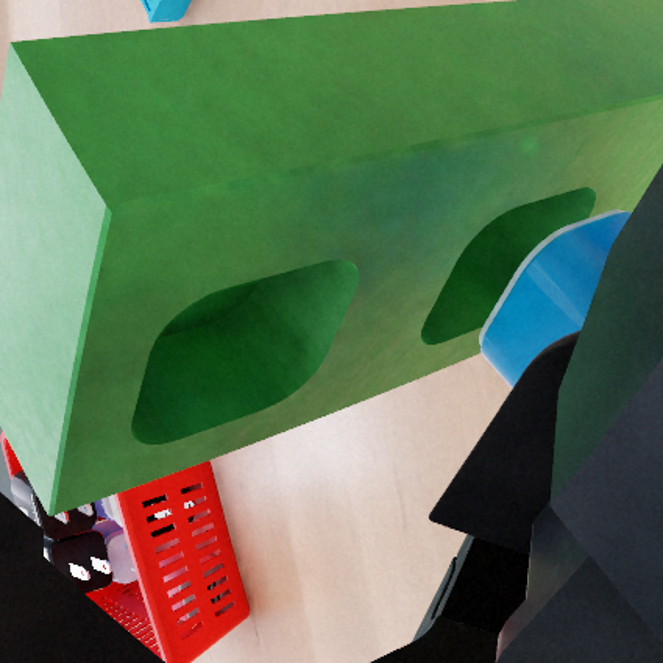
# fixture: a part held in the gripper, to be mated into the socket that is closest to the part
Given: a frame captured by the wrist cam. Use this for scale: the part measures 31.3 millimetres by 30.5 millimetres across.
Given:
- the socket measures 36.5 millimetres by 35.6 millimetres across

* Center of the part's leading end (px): [549, 274]
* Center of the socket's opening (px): [510, 267]
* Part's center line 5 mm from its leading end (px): [568, 293]
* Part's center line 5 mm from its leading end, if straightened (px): [568, 294]
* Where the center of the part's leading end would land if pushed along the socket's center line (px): [510, 233]
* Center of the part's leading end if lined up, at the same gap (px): [547, 306]
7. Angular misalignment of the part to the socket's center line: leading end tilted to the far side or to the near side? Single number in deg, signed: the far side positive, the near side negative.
-1
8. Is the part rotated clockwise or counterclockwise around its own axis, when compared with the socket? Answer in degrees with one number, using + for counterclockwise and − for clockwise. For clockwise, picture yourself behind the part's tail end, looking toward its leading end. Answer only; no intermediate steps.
-2
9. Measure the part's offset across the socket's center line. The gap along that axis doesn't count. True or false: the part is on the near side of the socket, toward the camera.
True
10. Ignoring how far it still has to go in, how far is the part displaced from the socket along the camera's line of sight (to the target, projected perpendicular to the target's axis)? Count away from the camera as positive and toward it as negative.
-11.7 mm
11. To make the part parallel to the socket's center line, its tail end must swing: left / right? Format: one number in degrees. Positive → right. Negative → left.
-1
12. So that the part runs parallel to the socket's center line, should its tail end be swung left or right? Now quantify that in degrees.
Left, 1°
